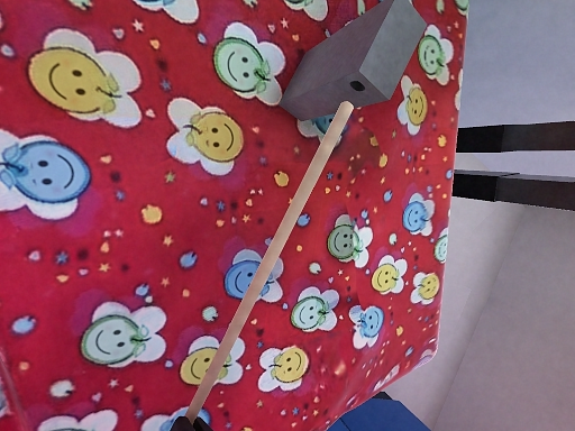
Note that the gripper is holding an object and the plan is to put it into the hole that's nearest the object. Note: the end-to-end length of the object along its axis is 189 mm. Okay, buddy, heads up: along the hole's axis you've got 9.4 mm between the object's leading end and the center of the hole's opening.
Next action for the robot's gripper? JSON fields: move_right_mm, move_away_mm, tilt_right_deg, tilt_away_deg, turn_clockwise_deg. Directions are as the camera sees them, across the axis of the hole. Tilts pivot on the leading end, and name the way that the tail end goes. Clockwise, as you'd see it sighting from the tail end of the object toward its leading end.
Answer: {"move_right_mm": 0.1, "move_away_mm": 2.5, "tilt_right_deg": 0, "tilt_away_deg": -1, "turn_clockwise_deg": 0}

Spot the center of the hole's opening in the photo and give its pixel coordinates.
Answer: [357, 86]

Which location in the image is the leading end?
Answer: [348, 104]

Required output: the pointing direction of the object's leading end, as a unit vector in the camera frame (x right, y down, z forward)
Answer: [0.45, -0.89, 0.03]

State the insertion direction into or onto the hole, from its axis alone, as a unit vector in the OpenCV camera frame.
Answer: [0.45, -0.89, 0.05]

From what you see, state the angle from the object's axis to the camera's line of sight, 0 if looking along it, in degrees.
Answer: 65 degrees

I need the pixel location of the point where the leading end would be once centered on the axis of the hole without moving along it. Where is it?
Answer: [346, 107]

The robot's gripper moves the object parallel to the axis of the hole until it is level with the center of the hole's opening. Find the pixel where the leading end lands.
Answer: [358, 82]
